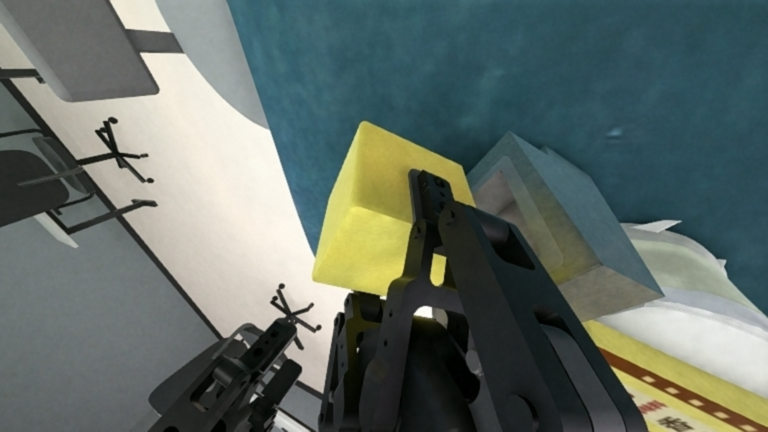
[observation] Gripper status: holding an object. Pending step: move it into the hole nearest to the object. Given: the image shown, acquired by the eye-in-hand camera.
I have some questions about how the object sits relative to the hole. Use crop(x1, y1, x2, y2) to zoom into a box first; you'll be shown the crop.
crop(310, 50, 640, 380)
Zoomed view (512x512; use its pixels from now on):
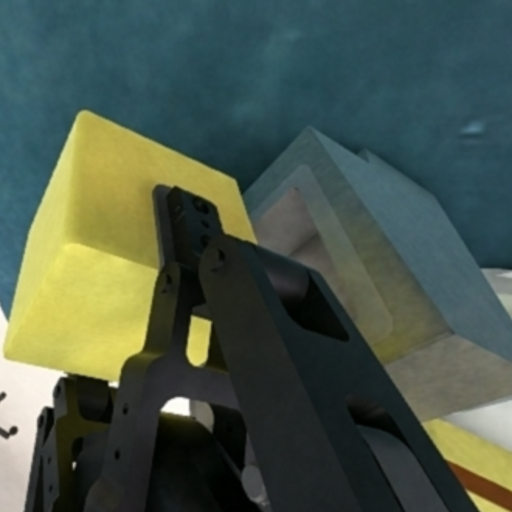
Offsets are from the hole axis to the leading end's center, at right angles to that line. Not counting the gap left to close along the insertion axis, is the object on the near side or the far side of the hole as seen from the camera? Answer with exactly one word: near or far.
far
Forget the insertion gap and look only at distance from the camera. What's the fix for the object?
Move it toward the camera.
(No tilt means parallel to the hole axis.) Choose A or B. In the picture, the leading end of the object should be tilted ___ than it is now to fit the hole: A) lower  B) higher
A
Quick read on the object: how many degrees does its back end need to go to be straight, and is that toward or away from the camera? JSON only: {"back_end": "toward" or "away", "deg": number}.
{"back_end": "away", "deg": 4}
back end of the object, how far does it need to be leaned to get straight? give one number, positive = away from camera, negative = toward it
+4°
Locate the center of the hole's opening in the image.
(252, 293)
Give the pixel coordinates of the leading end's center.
(199, 285)
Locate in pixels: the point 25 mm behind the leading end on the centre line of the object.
(151, 268)
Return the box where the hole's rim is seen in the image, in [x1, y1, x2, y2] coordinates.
[194, 183, 364, 406]
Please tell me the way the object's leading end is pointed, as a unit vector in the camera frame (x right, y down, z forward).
[0.89, 0.31, 0.34]
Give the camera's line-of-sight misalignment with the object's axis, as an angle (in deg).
56
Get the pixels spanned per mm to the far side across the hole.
1.5
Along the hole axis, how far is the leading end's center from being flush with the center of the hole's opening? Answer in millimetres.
20 mm
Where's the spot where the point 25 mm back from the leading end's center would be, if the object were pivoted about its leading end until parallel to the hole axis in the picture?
(150, 265)
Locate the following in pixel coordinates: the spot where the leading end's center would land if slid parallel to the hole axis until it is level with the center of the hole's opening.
(235, 301)
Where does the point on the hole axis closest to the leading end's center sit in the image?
(214, 276)
